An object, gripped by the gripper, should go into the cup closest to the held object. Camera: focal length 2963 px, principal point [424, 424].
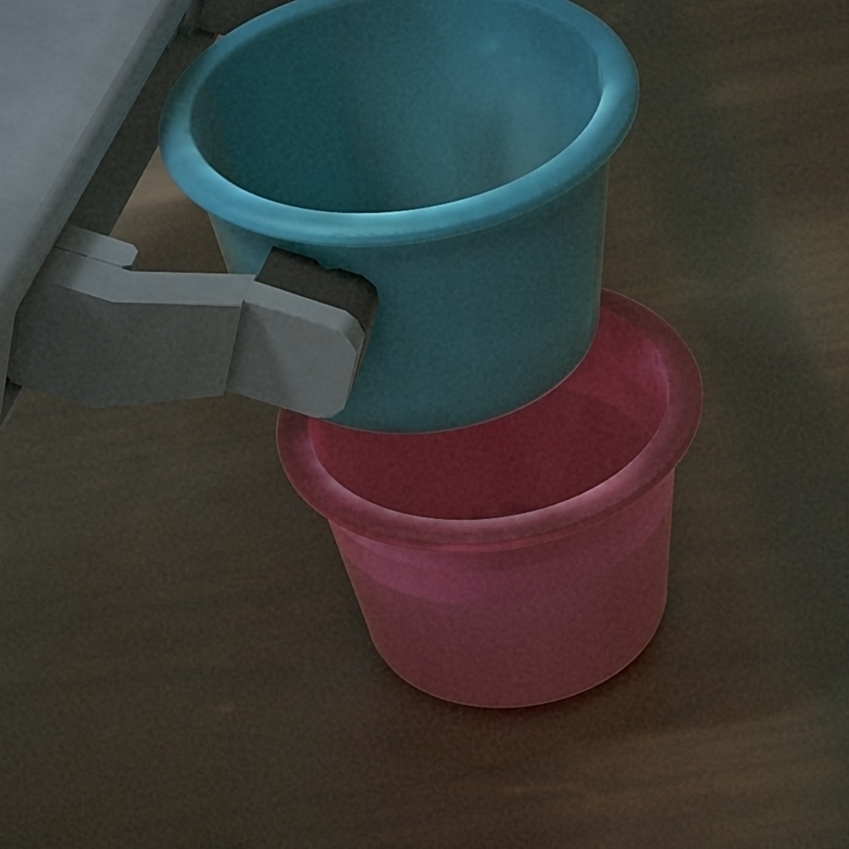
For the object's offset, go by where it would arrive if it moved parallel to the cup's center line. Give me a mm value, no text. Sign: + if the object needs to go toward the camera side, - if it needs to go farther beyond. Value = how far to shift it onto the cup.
7

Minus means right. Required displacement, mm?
-8 mm

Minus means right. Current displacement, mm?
8 mm

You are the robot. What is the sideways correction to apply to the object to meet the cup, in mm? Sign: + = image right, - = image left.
+8 mm
